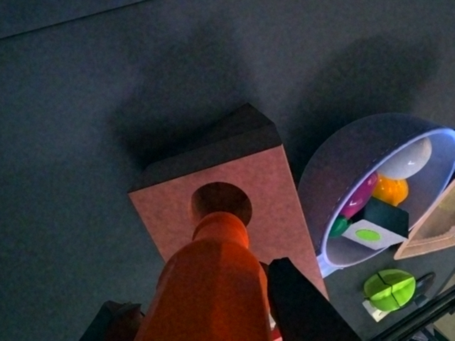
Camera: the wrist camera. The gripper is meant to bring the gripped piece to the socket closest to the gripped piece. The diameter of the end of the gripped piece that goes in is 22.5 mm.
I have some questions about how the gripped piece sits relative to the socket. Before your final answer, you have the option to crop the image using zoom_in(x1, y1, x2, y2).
zoom_in(130, 111, 360, 341)
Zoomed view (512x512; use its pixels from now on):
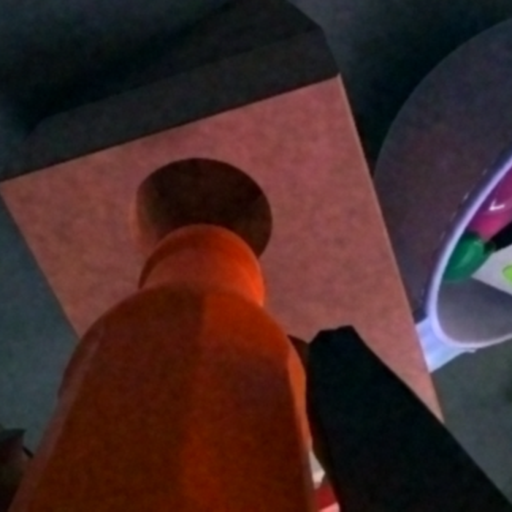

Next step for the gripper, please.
Swing the gripped piece's rear end 13.0° farther from the camera, pivoting on its leading end. Then push it straight in.
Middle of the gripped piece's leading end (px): x=202, y=277
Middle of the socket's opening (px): x=200, y=222
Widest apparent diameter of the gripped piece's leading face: 116 px
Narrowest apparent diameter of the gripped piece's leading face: 108 px
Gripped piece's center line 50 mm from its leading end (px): x=173, y=482
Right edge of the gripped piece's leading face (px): x=260, y=285
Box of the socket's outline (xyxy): [129, 158, 272, 281]
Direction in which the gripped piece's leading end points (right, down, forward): [0.04, -0.18, 0.98]
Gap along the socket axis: 16.9 mm
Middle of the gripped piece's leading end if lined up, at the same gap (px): x=192, y=273
